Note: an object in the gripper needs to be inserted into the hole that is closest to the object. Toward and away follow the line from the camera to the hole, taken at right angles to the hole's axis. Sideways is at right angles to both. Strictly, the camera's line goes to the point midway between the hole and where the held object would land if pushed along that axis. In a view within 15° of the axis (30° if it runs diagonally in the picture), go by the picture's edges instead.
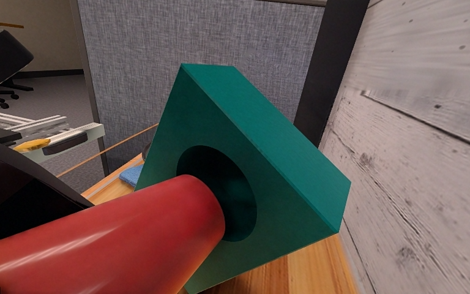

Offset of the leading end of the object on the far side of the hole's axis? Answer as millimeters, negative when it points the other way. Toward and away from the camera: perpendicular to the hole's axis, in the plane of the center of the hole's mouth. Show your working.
Leading end at x=197, y=208, hole at x=211, y=195
Gap along the axis ≈ 2.3 mm
Pushed straight in, it lands at x=201, y=205
Its miss has a component of 14.2 px to the far side
Scale that way ≈ 1.38 px/mm
Offset = 14.2 / 1.38 = 10.3 mm
=> +10.3
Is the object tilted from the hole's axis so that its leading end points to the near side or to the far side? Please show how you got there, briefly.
Leading end at x=197, y=208
30 mm back along its center line: x=127, y=257
If it were straight, that would be at x=129, y=258
The difference has a component of 0.8 px to the far side
At about 0.88 px/mm, that's 0.8 / 0.88 = 0.9 mm
Its back end leans asin(0.9 / 30) = 2° that way, so its leading end points to the near side
=> Near side
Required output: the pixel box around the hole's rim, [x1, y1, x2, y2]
[176, 145, 256, 241]
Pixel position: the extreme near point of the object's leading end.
x=215, y=195
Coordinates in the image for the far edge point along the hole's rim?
x=188, y=211
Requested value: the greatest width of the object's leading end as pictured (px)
77 px
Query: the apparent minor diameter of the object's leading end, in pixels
40 px
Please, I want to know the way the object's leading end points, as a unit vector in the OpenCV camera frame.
[0.60, -0.28, 0.75]
